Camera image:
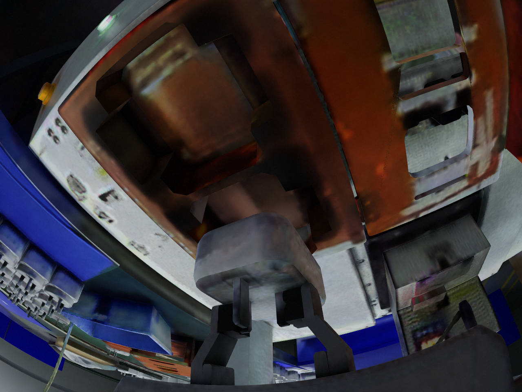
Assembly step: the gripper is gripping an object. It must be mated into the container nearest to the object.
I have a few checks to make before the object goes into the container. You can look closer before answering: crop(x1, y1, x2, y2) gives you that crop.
crop(160, 110, 440, 390)
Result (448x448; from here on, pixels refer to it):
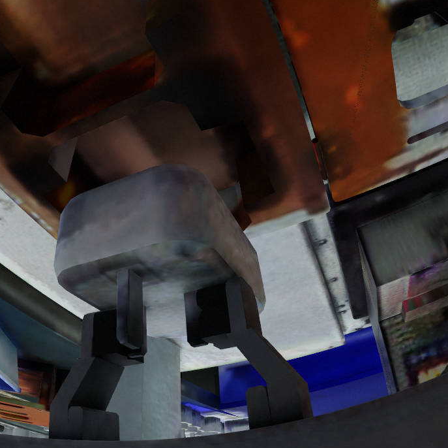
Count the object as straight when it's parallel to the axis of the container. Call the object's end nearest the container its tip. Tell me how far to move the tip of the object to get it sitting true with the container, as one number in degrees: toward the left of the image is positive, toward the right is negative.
-3°
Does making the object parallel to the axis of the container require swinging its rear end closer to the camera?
yes
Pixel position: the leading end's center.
[167, 233]
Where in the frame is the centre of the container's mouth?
[157, 195]
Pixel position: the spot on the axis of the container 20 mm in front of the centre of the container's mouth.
[157, 234]
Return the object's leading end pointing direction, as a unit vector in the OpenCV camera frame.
[-0.04, -0.68, 0.73]
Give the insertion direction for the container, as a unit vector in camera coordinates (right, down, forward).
[0.01, -0.64, 0.77]
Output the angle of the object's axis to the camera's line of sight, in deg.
57
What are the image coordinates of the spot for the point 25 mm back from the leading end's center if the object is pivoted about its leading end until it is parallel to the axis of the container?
[167, 289]
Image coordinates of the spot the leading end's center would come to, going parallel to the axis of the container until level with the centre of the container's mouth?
[167, 195]
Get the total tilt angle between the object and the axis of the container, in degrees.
4
